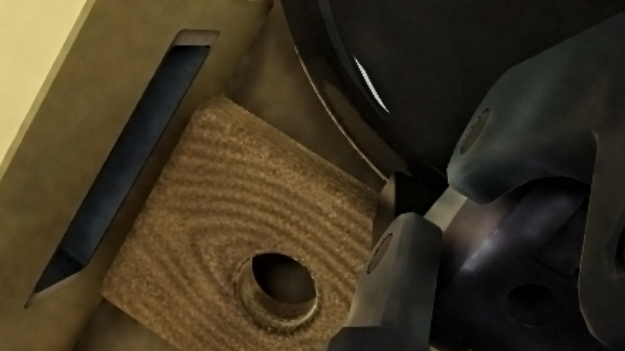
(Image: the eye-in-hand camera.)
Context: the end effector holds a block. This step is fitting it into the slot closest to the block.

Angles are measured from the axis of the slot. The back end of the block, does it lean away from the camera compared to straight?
Yes
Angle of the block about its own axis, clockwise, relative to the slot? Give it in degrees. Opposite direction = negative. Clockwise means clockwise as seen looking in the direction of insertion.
-6
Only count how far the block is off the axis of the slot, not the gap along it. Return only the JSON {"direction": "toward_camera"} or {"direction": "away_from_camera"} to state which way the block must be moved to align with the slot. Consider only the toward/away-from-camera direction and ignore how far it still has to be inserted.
{"direction": "toward_camera"}
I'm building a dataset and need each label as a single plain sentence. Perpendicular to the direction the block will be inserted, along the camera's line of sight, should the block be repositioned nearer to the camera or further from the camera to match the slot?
It should be repositioned nearer to the camera.
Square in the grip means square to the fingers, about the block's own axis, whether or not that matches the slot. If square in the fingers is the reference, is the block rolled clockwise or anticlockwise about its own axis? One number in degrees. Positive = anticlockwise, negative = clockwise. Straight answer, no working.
5
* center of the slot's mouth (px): (123, 168)
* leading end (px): (155, 193)
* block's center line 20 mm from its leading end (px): (253, 258)
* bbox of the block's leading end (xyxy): [94, 90, 217, 293]
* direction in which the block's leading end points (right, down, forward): [-0.84, -0.52, 0.17]
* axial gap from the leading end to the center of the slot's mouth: 4 mm
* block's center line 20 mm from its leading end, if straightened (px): (250, 262)
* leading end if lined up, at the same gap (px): (142, 181)
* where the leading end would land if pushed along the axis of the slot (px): (138, 181)
